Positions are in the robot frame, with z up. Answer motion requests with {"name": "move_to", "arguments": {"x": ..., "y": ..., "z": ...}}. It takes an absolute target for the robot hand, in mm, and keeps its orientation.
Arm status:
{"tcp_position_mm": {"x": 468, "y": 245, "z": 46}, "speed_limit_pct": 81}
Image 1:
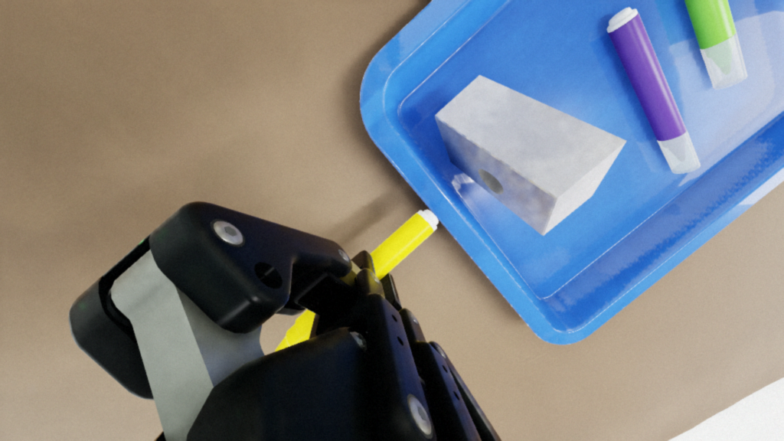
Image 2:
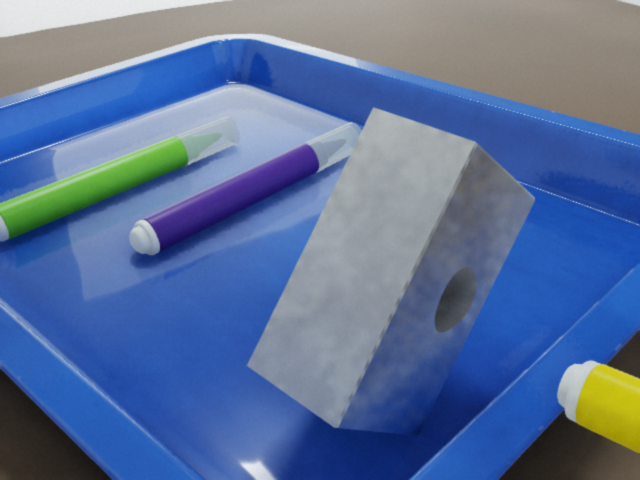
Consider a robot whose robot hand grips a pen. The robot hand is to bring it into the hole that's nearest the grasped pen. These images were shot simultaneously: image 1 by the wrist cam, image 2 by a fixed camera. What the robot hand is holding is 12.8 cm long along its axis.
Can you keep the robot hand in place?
{"name": "move_to", "arguments": {"x": 468, "y": 245, "z": 46}}
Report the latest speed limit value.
81%
